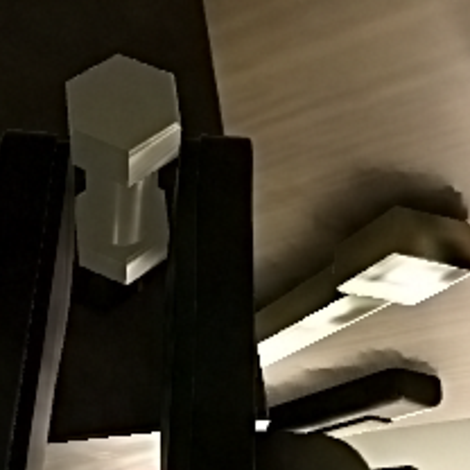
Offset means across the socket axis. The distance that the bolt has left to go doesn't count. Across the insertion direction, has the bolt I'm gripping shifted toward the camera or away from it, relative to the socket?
It has shifted toward the camera.

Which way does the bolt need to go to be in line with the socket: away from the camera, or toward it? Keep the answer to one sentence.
It needs to go away from the camera.

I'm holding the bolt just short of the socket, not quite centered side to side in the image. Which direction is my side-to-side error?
Rightward.

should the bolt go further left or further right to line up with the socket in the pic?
further left

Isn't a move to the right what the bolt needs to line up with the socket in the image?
No

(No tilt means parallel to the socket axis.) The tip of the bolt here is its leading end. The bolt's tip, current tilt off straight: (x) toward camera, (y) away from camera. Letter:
x

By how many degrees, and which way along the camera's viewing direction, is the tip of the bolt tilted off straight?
2° toward the camera

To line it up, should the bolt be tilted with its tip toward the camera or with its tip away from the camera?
Tilt it 2° with its tip away from the camera.
